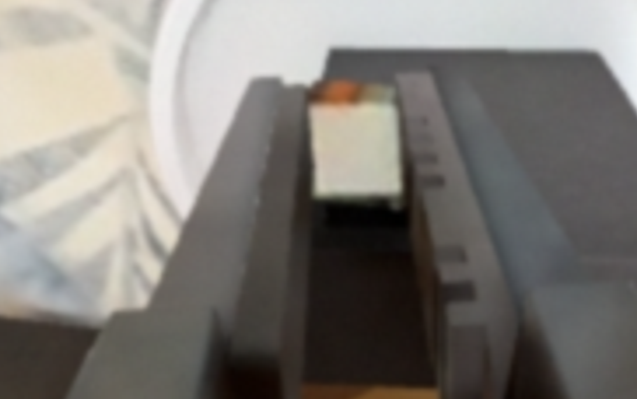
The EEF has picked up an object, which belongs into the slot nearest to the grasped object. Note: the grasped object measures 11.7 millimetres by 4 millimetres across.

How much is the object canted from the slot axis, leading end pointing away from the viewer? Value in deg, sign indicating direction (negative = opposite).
0
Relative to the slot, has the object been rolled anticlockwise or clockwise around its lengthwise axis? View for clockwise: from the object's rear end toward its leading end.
clockwise
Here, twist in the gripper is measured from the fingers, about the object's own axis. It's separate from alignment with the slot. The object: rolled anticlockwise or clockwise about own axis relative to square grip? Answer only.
clockwise
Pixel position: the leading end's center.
(359, 194)
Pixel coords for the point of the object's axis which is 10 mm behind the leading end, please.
(359, 123)
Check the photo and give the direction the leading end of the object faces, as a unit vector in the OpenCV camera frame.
[0.01, 0.88, 0.48]
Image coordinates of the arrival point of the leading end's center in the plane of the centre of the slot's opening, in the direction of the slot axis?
(360, 218)
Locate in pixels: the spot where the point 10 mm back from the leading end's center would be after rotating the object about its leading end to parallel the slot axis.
(358, 123)
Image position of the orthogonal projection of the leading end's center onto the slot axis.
(373, 192)
